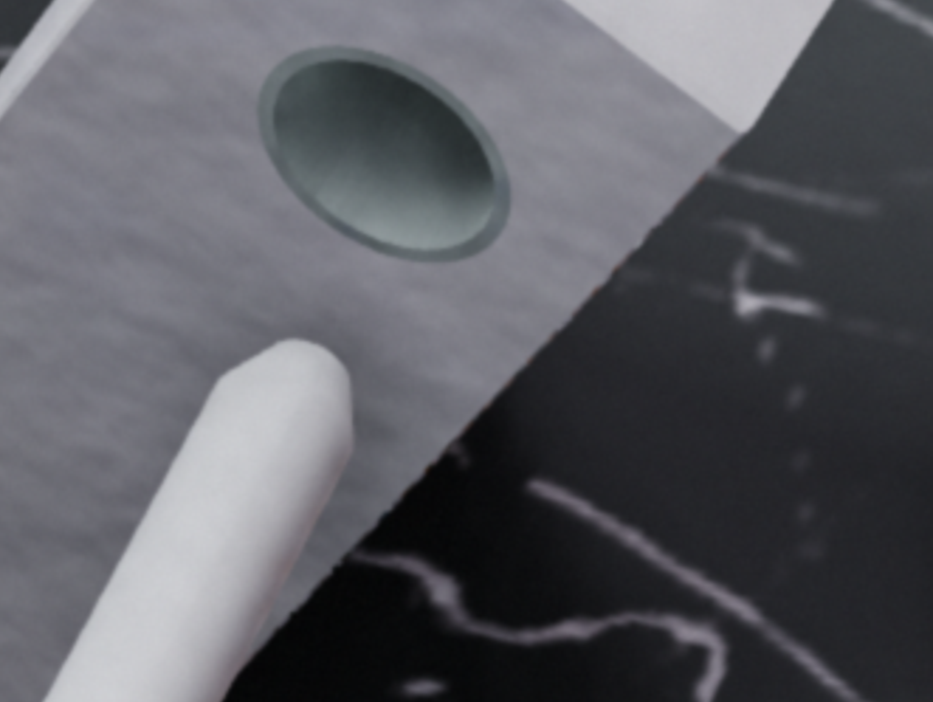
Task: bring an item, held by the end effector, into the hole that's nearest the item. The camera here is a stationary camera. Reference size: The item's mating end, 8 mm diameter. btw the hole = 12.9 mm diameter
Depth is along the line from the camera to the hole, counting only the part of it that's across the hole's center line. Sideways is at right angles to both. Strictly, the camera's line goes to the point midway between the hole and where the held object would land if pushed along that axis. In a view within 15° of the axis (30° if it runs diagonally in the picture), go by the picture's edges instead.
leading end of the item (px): (311, 367)
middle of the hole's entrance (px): (383, 155)
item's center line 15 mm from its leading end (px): (203, 569)
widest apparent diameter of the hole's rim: 245 px
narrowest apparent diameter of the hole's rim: 156 px
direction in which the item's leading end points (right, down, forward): [0.38, -0.68, 0.62]
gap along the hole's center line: 6 mm
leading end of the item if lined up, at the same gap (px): (329, 234)
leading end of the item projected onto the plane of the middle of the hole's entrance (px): (364, 288)
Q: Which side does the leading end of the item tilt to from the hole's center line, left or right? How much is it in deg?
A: 5° left
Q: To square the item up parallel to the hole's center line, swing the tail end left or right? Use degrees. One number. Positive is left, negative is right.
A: 5
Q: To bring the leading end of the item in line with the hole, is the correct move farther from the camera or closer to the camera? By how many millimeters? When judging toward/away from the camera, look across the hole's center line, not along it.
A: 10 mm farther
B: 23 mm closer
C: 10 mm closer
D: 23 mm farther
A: C
